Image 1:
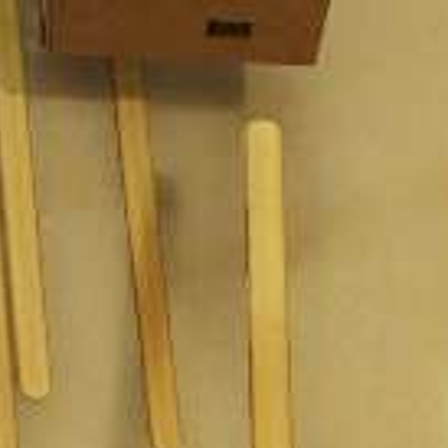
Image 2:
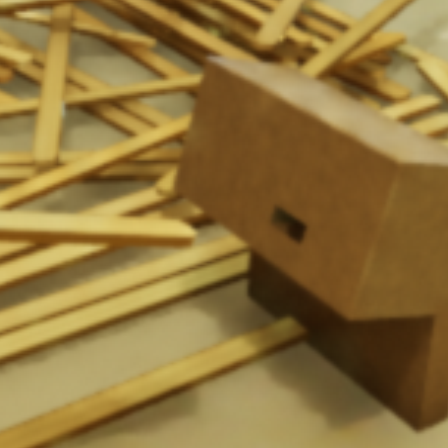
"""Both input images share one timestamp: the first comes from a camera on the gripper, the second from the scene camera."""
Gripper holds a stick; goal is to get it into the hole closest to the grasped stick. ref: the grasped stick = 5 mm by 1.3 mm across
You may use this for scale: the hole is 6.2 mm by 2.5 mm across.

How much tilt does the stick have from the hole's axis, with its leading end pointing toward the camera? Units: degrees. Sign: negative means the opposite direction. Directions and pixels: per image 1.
-1
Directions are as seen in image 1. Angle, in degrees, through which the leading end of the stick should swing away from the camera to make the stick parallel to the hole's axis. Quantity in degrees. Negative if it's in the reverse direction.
-1
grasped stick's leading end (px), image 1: (262, 124)
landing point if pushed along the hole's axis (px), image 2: (300, 234)
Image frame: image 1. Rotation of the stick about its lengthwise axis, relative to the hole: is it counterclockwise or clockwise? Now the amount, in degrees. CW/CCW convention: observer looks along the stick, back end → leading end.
0°
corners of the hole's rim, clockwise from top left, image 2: (275, 204), (307, 225), (301, 245), (270, 223)
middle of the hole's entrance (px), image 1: (228, 29)
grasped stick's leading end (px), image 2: (191, 233)
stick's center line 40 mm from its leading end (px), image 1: (270, 380)
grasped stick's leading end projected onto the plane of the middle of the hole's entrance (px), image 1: (246, 31)
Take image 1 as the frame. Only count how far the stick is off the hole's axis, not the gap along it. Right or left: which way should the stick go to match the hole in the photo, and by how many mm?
Left, 2.4 mm
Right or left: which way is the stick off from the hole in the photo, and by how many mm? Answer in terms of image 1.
Right, 2.4 mm
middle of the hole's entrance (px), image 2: (288, 224)
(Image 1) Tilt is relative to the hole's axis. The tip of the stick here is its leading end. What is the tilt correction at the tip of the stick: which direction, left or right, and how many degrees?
Left, 6°
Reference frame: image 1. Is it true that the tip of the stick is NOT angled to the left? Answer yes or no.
yes
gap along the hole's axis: 16.4 mm
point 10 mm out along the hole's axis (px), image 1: (238, 85)
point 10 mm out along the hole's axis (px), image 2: (223, 223)
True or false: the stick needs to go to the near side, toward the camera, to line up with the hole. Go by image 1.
True
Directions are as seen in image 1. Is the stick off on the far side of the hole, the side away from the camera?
Yes
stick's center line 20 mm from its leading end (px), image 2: (22, 226)
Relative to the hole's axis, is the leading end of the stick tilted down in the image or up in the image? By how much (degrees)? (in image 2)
down, 2°
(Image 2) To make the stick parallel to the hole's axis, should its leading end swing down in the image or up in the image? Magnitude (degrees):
up, 2°
